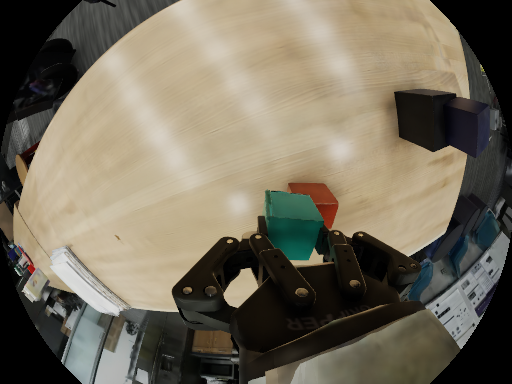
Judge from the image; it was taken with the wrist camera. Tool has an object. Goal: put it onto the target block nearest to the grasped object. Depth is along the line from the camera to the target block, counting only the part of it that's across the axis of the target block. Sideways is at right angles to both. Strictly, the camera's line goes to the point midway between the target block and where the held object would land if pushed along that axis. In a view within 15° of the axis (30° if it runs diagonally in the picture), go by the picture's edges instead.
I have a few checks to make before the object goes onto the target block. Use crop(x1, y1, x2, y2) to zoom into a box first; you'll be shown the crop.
crop(220, 110, 410, 300)
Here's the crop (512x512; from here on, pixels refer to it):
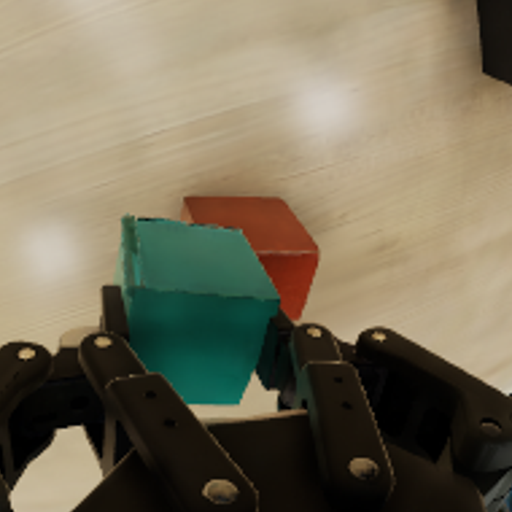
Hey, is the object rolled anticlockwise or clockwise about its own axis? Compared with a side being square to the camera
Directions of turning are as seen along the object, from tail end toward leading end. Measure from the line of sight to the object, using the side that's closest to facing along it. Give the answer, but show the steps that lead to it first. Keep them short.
Across its leading end, its midline runs from [112, 268] to [227, 279]
Square to the camera, that would run from [114, 291] to [228, 257]
So it's rolled about 26° clockwise
Answer: clockwise
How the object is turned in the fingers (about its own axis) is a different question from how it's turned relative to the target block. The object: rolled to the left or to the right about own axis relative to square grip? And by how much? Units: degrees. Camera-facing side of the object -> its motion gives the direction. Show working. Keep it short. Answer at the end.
Across its leading end, its midline runs from [112, 268] to [227, 279]
Square in the fingers, that would run from [112, 274] to [229, 274]
So it's rolled about 6° to the right
Answer: 6° right
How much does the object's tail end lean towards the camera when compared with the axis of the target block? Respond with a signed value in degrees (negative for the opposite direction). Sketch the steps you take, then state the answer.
If it were straight, the object would be seen about 37° from end-on
It's seen about 33° from end-on
Its tail end leans 37 - 33 = 4° nearer to the camera, so its leading end points further from the camera
Answer: 4
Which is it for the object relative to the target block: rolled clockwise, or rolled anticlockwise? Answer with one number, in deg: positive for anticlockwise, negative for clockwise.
-6
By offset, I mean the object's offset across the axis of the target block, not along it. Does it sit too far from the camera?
No.
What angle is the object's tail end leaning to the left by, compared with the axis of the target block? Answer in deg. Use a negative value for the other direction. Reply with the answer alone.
-2
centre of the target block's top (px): [254, 302]
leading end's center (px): [171, 274]
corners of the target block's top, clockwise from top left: [204, 251], [323, 251], [293, 343], [187, 348]
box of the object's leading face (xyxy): [104, 212, 242, 326]
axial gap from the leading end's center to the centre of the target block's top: 3.1 mm
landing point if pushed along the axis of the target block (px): [170, 269]
